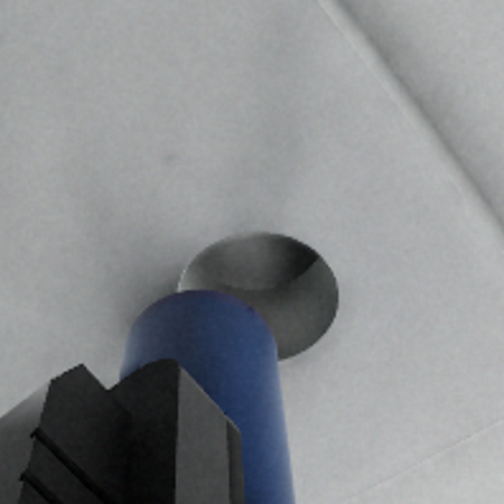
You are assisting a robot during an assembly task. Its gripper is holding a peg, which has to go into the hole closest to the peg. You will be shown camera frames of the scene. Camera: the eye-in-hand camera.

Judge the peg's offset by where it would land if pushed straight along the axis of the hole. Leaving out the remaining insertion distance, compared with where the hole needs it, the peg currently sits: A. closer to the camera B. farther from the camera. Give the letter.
B
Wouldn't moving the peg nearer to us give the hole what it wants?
Yes
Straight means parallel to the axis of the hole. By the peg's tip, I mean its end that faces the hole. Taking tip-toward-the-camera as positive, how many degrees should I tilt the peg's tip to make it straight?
11 degrees
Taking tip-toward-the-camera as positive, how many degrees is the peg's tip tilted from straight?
-11 degrees
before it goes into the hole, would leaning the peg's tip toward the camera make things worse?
no
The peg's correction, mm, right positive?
6.0 mm
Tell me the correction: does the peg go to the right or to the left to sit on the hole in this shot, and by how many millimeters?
To the right, 6.0 millimeters
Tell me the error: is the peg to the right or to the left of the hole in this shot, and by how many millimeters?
To the left, 6.0 millimeters
